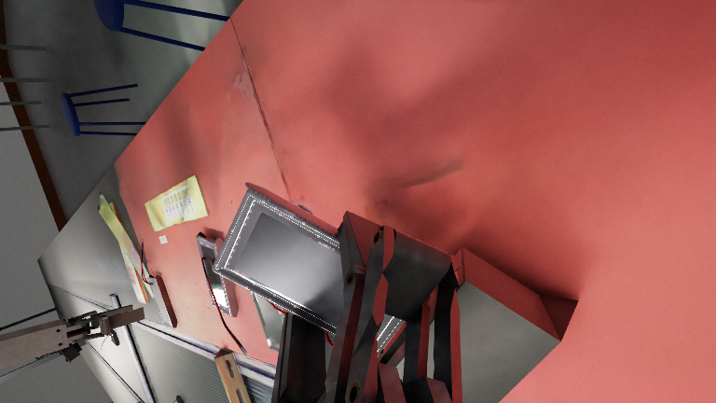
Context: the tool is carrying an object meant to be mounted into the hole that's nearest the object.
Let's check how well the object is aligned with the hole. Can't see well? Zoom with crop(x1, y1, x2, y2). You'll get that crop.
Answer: crop(80, 13, 470, 403)
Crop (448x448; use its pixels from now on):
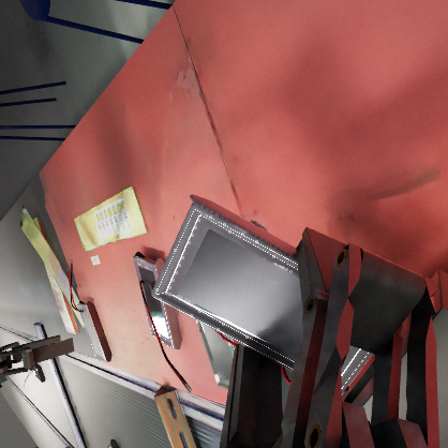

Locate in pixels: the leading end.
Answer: (375,353)

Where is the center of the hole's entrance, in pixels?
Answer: (369,373)

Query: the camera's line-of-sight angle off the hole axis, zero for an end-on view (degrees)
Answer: 78°

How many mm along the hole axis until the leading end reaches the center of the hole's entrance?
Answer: 2.2 mm

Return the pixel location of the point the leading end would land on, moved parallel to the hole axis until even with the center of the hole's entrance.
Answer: (378,356)

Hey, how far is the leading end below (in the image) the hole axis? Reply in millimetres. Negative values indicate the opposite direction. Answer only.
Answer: -9.9

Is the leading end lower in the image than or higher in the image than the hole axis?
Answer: Higher

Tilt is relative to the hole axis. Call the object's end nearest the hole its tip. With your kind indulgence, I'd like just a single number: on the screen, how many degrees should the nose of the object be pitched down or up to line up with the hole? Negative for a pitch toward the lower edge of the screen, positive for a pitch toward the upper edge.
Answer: -5°

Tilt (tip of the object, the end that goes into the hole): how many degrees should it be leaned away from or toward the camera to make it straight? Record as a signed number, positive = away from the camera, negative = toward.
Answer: -8°

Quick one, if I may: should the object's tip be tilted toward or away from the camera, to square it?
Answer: Toward

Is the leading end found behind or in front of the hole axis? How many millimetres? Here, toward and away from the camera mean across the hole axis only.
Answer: Hard to tell from this view: probably between 6.0 mm in front and 4.0 mm behind. A closer look or another angle would help.
